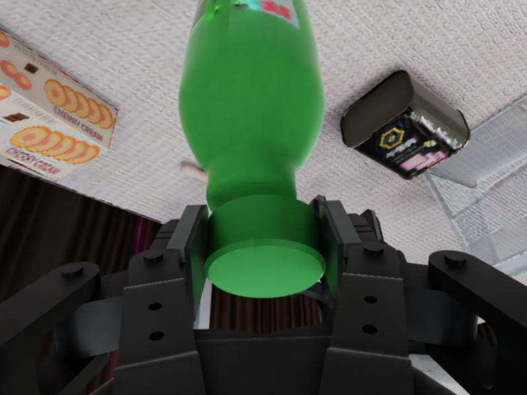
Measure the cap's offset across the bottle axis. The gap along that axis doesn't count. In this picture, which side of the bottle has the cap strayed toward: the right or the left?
It has strayed toward the right.

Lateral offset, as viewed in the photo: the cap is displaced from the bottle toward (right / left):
Right

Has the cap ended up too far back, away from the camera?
No
